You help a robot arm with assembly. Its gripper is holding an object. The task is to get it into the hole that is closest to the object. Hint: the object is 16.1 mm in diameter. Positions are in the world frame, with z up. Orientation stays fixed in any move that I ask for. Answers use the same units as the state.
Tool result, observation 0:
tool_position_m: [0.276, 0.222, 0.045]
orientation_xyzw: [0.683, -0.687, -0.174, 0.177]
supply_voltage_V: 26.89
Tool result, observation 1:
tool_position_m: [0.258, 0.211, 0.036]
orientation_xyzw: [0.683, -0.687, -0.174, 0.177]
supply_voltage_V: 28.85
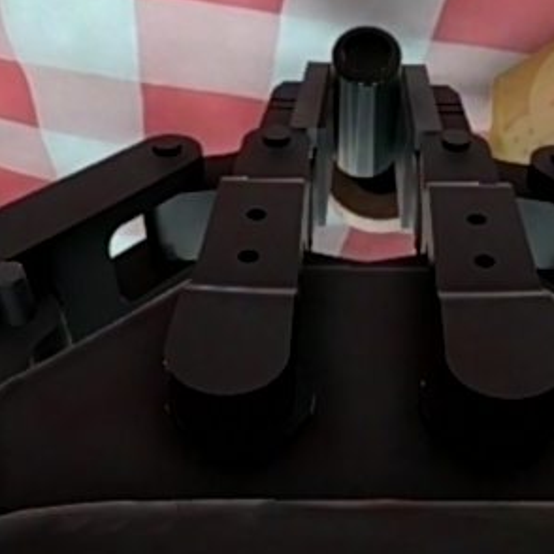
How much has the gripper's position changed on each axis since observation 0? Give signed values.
[-0.018, -0.011, -0.009]

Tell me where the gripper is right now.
[0.258, 0.211, 0.036]

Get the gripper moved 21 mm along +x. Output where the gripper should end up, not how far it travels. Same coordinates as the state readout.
[0.279, 0.211, 0.036]
